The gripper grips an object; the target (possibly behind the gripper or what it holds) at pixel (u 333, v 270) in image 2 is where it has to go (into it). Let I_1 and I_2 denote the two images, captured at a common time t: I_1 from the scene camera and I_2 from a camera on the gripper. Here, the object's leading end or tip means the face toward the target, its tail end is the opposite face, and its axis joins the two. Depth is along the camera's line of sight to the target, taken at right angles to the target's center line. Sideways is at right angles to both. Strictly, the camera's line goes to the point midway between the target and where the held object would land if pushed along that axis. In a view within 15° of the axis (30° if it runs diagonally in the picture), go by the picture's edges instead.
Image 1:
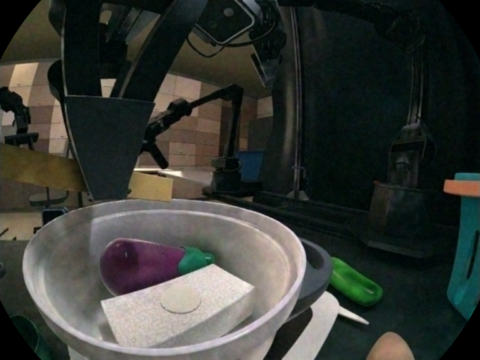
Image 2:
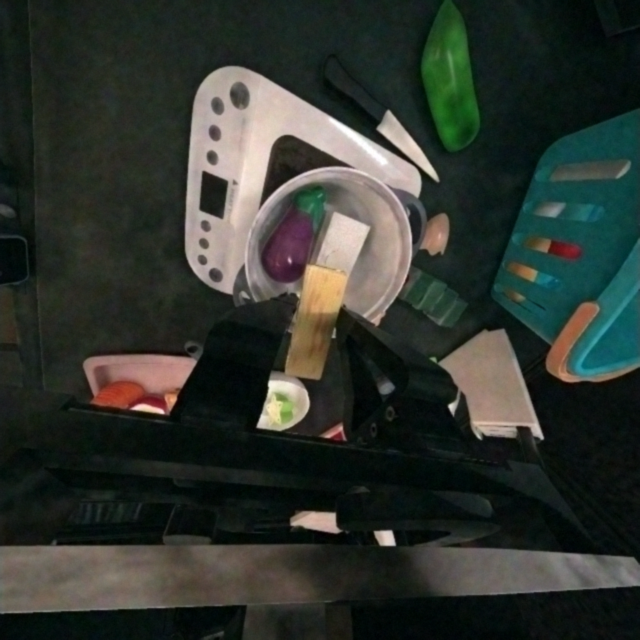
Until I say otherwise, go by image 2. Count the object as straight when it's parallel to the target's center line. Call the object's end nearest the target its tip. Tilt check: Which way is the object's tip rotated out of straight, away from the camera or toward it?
The tip is rotated 13° away from the camera.
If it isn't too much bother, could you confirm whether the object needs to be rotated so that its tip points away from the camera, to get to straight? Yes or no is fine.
No
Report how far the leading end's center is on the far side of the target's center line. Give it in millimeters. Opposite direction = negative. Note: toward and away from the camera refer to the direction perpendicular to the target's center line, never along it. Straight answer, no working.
+19.8
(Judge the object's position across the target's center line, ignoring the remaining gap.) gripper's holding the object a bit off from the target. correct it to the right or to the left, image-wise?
to the right
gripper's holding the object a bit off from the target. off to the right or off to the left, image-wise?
to the left
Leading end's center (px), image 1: (76, 190)
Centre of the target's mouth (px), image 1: (161, 230)
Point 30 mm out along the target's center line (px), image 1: (159, 159)
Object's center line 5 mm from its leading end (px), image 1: (78, 176)
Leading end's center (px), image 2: (313, 322)
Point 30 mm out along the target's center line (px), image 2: (346, 287)
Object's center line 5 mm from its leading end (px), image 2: (314, 325)
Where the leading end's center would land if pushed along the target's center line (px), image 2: (309, 309)
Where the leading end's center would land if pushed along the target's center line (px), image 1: (82, 238)
